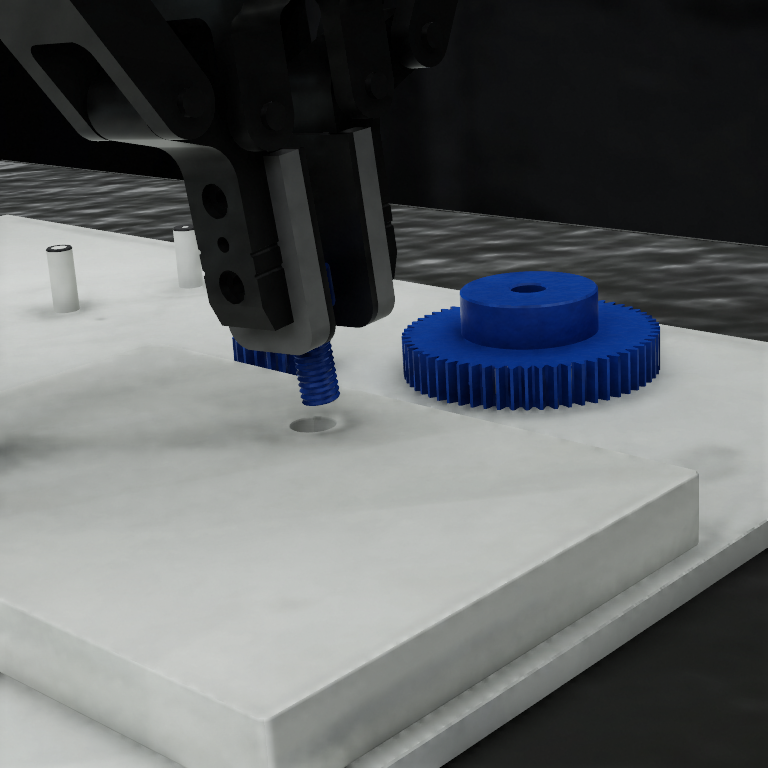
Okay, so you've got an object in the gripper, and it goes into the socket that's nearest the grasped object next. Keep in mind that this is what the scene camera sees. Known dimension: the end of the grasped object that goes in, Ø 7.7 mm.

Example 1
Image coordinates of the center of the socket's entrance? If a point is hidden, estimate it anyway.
(313, 423)
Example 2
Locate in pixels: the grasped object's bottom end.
(321, 398)
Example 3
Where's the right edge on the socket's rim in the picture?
(336, 421)
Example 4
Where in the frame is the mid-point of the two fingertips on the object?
(308, 294)
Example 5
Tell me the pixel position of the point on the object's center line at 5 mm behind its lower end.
(316, 374)
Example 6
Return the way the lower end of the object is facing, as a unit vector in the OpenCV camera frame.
[0.15, 0.93, 0.33]
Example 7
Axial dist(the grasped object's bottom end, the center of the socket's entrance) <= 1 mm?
no
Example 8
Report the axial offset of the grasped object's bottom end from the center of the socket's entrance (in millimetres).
4
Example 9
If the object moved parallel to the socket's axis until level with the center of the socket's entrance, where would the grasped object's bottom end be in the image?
(322, 419)
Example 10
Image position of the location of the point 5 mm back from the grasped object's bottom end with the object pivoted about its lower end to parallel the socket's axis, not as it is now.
(319, 374)
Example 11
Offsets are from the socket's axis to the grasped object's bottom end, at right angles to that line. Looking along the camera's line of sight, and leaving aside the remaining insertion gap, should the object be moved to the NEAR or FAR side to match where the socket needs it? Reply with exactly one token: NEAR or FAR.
NEAR
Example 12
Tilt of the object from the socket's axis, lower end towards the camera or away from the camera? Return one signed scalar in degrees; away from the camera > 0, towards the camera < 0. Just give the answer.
1
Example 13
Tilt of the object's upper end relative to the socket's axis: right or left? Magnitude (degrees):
6° left
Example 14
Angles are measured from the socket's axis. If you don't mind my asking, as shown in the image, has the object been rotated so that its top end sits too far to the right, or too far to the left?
Its top end sits 6° too far to the left.
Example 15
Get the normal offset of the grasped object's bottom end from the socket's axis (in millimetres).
3
